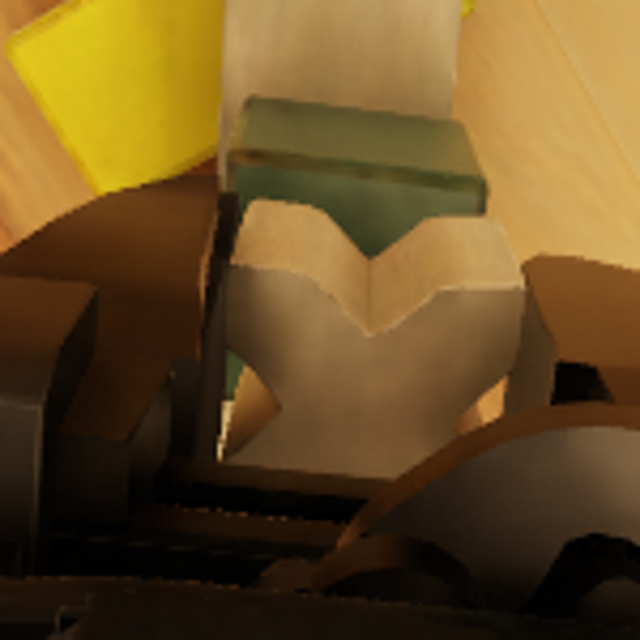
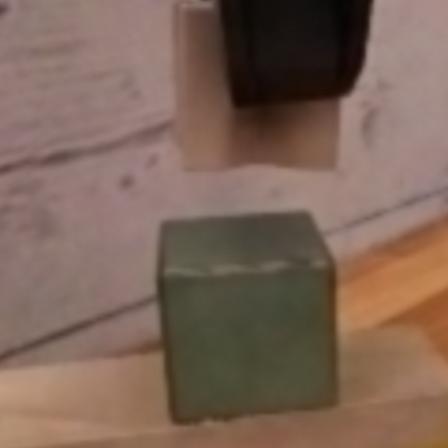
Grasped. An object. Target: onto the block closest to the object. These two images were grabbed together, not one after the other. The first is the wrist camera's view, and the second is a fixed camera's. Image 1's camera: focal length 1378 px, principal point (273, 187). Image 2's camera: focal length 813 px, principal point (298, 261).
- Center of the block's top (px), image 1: (341, 294)
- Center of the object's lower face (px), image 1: (362, 327)
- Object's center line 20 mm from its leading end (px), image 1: (363, 399)
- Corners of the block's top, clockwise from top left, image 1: (225, 147), (493, 181), (451, 435), (196, 401)
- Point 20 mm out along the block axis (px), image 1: (339, 366)
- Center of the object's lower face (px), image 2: (251, 154)
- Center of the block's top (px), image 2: (240, 236)
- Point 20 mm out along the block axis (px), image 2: (234, 125)
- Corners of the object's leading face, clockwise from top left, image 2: (174, 140), (309, 140), (338, 170), (181, 172)
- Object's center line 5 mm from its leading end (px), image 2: (251, 125)
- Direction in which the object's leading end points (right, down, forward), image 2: [-0.03, 0.94, 0.34]
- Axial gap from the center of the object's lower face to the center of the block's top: 15.3 mm
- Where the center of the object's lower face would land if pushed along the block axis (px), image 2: (255, 239)
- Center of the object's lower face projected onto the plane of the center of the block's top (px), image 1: (361, 275)

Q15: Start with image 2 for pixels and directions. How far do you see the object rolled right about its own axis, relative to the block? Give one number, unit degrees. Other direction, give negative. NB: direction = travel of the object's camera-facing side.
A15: 2.4

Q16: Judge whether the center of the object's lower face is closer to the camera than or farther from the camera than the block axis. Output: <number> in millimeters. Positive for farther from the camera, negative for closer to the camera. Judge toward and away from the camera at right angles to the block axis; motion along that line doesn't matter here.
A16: -1.8

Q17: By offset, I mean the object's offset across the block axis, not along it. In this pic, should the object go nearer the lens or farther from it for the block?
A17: Farther

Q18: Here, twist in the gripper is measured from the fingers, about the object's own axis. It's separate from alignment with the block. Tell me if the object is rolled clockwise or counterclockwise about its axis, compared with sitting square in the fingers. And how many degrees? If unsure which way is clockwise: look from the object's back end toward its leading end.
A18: Clockwise, 0.1°
